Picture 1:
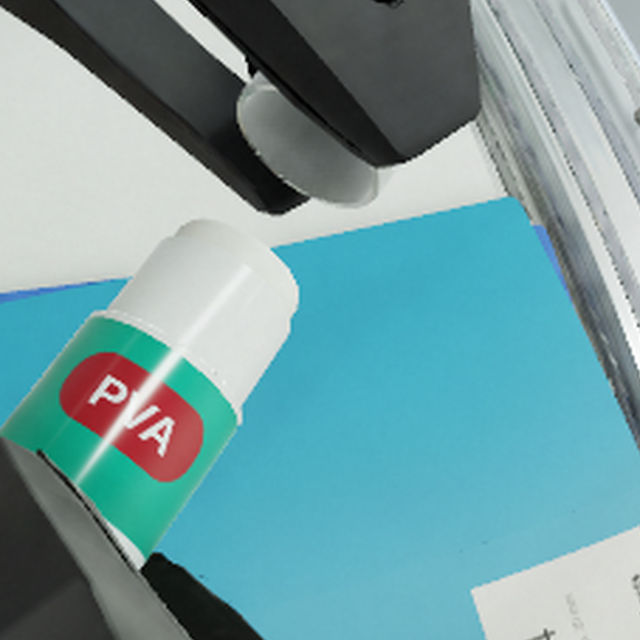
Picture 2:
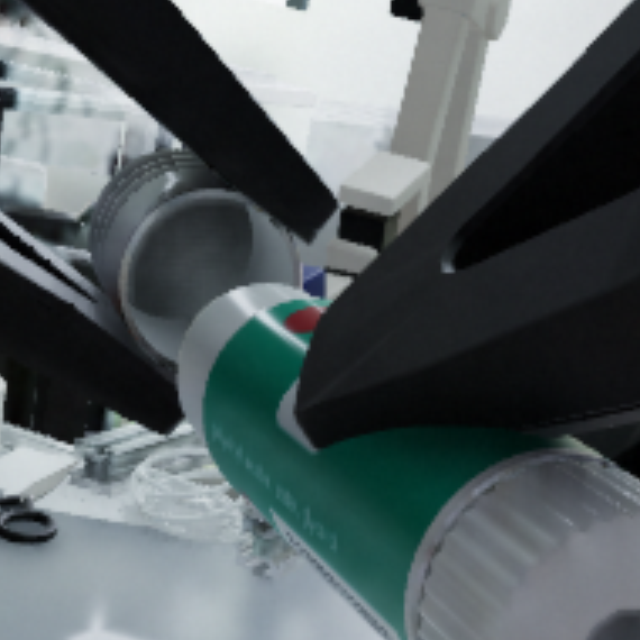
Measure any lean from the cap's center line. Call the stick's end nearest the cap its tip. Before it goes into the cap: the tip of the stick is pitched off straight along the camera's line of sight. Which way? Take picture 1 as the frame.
Away from the lens

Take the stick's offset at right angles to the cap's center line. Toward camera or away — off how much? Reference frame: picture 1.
3.4 mm away from the camera.

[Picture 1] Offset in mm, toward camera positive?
-3.4 mm

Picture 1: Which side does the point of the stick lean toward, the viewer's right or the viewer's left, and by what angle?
The viewer's left, 2°

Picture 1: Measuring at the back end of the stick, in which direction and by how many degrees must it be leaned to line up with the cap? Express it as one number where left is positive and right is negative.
+2°

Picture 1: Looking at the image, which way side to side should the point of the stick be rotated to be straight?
Right

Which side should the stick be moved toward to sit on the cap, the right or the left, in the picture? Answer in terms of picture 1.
left

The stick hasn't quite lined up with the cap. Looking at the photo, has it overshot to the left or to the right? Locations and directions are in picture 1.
It has overshot to the right.
